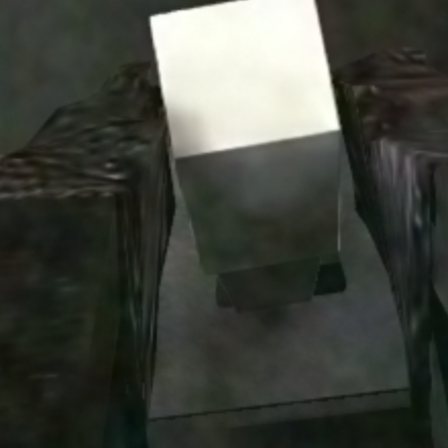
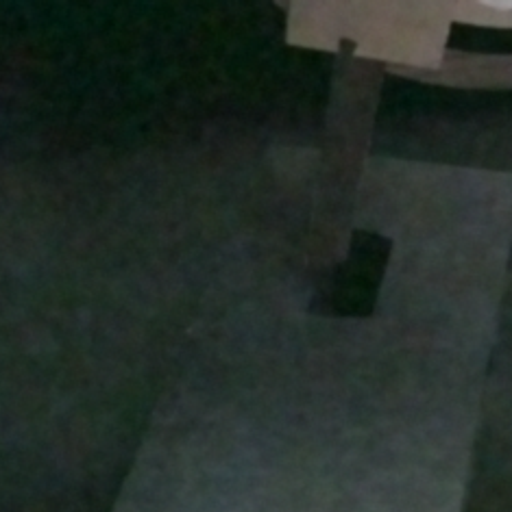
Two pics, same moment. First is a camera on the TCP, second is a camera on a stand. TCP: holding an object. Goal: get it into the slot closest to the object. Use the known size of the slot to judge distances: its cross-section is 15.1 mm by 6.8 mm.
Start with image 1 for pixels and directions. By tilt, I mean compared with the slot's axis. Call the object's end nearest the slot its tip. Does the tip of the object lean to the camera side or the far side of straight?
It leans to the far side, by 10.4°.
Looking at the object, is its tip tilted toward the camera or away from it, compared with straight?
away
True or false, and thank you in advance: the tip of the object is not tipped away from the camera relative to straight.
False
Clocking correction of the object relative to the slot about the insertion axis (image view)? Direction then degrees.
CW 4.8 deg
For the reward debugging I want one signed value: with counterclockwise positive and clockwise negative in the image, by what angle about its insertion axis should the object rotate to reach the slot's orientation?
-4.8°
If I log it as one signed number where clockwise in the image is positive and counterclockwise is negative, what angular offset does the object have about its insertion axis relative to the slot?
-4.8°
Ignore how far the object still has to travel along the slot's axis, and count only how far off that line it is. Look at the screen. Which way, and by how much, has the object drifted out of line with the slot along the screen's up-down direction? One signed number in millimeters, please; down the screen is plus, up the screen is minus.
+2 mm
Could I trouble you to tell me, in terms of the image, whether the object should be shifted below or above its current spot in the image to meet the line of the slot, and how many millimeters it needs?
Above, 2 mm
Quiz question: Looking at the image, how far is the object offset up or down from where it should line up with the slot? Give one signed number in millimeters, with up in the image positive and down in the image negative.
-2 mm
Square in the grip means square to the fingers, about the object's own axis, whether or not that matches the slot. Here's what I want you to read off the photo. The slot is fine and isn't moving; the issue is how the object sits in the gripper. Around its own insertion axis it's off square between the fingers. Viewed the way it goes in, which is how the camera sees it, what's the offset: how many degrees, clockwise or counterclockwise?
6.4 degrees counterclockwise
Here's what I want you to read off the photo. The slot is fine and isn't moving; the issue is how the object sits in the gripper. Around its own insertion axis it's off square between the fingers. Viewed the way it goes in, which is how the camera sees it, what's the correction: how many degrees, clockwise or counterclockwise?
6.4 degrees clockwise
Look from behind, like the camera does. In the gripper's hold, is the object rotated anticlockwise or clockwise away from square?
It's rotated anticlockwise by 6.4 degrees.
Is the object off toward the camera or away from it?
toward
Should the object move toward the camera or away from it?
away
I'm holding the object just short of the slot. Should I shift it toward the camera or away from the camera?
I should shift it away from the camera.
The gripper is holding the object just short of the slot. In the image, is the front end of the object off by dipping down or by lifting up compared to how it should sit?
down
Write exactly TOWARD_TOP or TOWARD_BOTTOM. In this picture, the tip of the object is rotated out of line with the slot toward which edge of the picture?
TOWARD_BOTTOM
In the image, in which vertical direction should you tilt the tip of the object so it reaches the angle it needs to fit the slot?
Up
